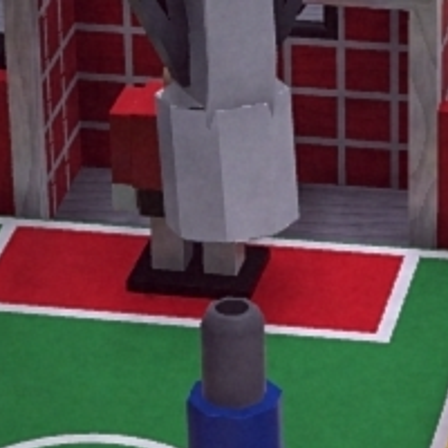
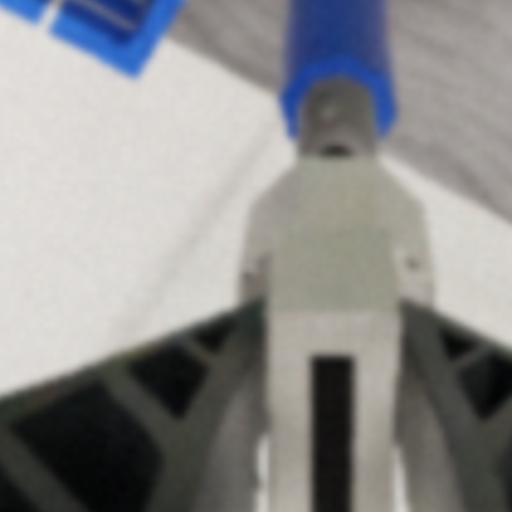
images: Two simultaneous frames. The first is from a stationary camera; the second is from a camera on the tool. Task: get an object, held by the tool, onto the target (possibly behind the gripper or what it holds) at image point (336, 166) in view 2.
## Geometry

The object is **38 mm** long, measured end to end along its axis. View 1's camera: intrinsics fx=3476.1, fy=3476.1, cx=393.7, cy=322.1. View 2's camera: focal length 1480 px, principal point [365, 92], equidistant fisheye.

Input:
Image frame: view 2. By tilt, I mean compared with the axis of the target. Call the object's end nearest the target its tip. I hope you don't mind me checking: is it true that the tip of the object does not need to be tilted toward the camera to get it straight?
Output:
No
